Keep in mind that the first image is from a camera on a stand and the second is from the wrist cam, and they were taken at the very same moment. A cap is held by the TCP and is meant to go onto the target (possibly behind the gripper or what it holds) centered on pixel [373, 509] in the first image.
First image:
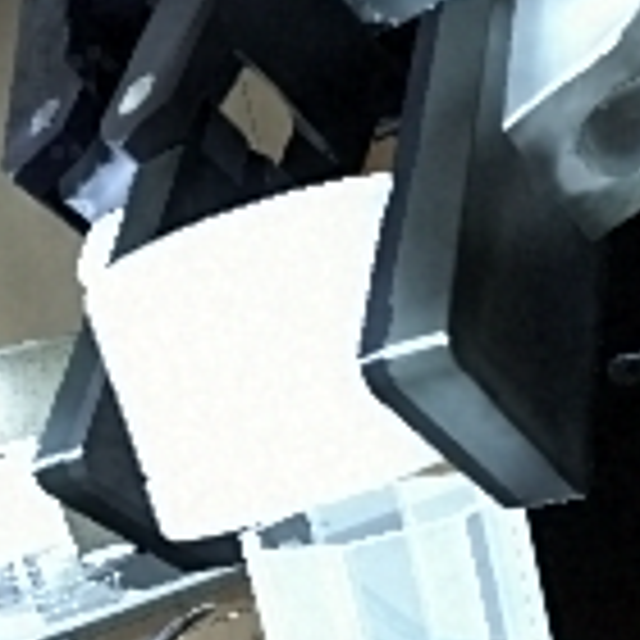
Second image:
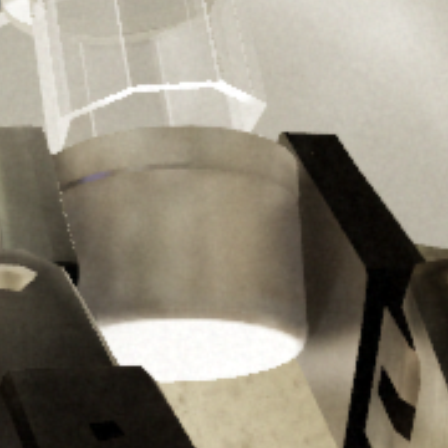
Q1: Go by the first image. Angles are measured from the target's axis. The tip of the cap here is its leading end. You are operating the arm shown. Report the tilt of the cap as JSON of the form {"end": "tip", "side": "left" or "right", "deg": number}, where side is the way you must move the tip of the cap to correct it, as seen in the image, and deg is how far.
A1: {"end": "tip", "side": "left", "deg": 5}
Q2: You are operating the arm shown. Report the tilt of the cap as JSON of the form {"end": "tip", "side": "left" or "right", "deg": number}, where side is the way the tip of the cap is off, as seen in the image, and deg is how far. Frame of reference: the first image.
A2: {"end": "tip", "side": "right", "deg": 5}
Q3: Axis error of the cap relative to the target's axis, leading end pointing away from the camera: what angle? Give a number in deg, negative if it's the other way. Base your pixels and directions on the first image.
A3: -3
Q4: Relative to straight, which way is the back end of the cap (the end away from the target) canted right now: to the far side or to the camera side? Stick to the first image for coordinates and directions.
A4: Far side
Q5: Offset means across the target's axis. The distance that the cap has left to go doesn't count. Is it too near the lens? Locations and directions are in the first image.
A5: Yes
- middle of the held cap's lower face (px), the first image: (344,477)
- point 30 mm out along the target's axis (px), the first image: (293,174)
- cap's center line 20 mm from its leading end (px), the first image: (269,250)
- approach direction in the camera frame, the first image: [0.22, 0.95, 0.20]
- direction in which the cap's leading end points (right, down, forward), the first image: [0.30, 0.94, 0.15]
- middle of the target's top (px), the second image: (155,129)
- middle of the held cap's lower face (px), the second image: (163,176)
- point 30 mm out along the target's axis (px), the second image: (198,380)
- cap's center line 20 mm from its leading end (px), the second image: (174,339)
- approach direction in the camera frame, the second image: [-0.10, -0.89, 0.45]
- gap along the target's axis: 4 mm
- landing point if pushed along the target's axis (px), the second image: (158,143)
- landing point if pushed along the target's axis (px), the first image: (355,523)
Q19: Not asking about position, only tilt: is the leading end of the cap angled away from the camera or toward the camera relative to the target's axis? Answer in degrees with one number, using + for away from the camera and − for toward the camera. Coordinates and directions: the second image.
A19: +1
